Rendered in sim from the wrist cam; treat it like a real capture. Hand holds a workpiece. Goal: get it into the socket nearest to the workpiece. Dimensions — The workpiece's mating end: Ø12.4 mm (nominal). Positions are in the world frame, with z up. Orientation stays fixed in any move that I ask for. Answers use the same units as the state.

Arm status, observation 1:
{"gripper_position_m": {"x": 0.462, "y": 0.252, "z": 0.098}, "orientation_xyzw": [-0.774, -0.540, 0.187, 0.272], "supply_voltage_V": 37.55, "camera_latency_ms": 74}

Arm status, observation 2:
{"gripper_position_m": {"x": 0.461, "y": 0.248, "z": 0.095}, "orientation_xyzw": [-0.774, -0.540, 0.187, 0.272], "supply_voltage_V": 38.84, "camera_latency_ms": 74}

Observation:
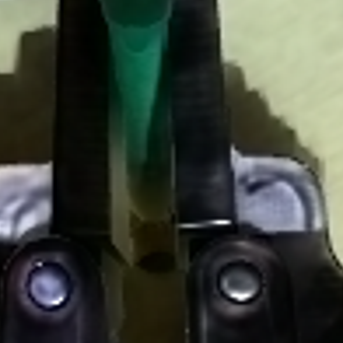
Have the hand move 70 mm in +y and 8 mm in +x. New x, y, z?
{"x": 0.469, "y": 0.318, "z": 0.095}

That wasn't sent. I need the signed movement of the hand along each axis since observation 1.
{"x": -0.001, "y": -0.004, "z": -0.003}

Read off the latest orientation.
[-0.774, -0.540, 0.187, 0.272]

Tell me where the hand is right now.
{"x": 0.461, "y": 0.248, "z": 0.095}
